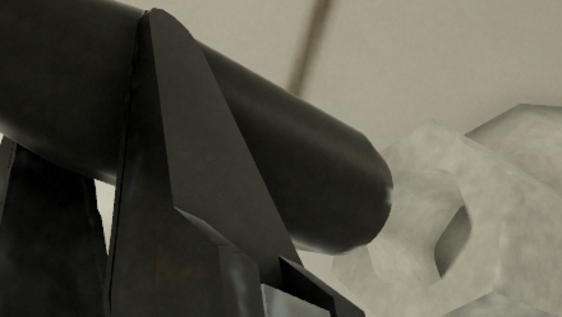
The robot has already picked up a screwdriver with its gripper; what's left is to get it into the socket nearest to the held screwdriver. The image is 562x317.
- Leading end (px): [347, 200]
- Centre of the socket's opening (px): [414, 225]
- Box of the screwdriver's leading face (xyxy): [298, 144, 398, 257]
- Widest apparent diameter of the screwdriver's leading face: 116 px
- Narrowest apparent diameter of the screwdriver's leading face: 97 px
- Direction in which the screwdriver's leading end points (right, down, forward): [0.65, 0.32, 0.69]
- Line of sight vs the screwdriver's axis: 35°
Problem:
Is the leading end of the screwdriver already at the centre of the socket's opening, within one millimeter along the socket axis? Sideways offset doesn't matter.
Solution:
No
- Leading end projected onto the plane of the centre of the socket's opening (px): [441, 238]
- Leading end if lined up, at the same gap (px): [320, 186]
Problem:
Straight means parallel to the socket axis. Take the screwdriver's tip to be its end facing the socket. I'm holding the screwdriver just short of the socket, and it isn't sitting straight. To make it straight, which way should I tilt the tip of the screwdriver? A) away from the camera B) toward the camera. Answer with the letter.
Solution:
B
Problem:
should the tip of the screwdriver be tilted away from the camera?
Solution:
no
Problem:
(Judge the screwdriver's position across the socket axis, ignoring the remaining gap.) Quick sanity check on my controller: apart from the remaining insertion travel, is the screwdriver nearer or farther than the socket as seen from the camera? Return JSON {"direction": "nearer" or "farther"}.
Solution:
{"direction": "nearer"}
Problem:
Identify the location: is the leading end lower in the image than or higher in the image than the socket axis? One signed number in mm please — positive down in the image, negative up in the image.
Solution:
0.3
